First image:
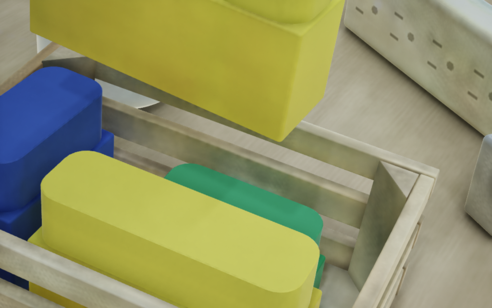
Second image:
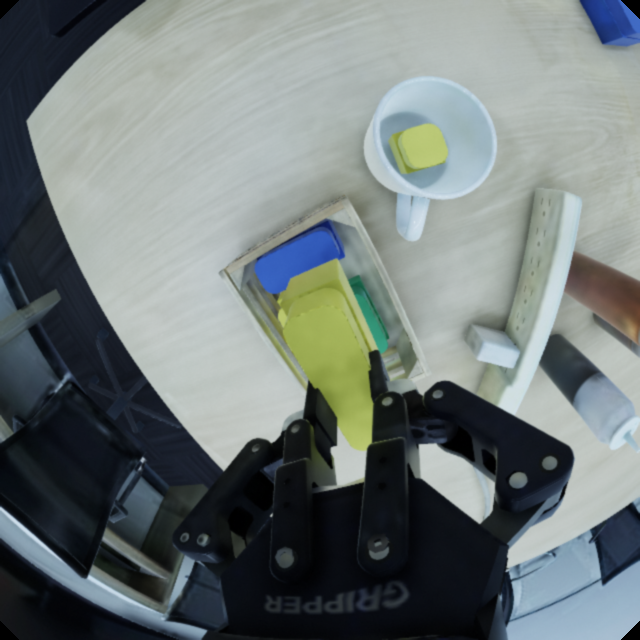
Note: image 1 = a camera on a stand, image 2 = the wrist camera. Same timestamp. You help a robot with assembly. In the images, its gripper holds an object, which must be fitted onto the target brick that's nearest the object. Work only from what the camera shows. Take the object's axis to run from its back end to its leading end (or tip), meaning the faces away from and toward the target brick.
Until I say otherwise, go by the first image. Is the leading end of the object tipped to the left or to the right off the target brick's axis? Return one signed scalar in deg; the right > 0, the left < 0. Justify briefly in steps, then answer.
Leading end at [174, 63]
20 mm back along its center line: [180, 10]
If it were straight, that would be at [178, 9]
The difference has a component of 1.9 px to the right
At about 3.2 px/mm, that's 1.9 / 3.2 = 0.6 mm
Its back end leans asin(0.6 / 20) = 2° that way, so its leading end points to the left
=> -2
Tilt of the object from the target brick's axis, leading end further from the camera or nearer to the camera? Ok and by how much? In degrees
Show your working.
Leading end at [174, 63]
20 mm back along its center line: [180, 10]
If it were straight, that would be at [178, 9]
The difference has a component of 0.1 px nearer to the camera
At about 1.61 px/mm, that's 0.1 / 1.61 = 0.1 mm
Its back end leans asin(0.1 / 20) = 0° that way
=> 0°
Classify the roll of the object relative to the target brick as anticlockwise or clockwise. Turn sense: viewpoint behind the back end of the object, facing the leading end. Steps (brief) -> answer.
Across its leading end, its midline runs from [57, 12] to [303, 119]
Matched to the target brick, that would run from [52, 16] to [307, 114]
So it's rolled about 4° clockwise
=> clockwise
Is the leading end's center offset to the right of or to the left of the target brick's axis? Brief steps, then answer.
Leading end at [174, 63], target brick at [237, 206]
Gap along the axis ≈ 51.6 mm
Pushed straight on, it lands at [166, 184]
Its miss has a component of 73.1 px to the left
Scale that way ≈ 2.82 px/mm
Offset = 73.1 / 2.82 = 25.9 mm
=> left
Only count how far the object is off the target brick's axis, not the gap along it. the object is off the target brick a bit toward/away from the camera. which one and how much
away, 8.2 mm
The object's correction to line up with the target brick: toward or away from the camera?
Toward
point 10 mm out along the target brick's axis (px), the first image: [240, 185]
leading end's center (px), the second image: [344, 333]
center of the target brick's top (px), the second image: [361, 328]
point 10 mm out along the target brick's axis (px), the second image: [362, 334]
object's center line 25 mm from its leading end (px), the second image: [346, 354]
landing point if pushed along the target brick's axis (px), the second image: [343, 303]
